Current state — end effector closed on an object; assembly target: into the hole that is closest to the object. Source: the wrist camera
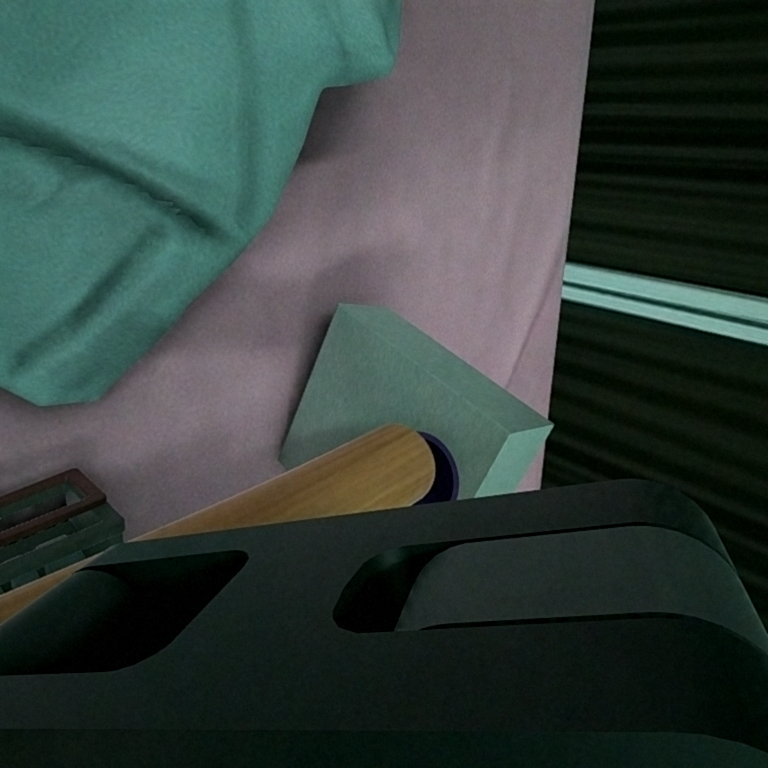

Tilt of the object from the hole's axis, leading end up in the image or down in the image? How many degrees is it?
Up, 10.0°
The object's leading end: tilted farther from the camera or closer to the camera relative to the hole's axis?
Farther
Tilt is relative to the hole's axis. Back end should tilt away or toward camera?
away
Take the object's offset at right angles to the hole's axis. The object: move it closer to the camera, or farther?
Farther
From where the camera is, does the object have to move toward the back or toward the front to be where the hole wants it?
back
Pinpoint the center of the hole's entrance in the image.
(420, 477)
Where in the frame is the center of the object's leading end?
(400, 461)
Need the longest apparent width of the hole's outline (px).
81 px
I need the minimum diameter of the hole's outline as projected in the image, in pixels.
61 px
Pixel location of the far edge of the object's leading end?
(370, 470)
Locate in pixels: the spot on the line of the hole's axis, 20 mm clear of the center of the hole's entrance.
(383, 487)
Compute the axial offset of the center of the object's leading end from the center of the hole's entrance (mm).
14.2 mm
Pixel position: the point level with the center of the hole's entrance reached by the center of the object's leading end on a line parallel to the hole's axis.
(426, 456)
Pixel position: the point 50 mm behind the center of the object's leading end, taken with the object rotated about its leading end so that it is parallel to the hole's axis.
(282, 488)
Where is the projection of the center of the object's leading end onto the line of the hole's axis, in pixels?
(394, 484)
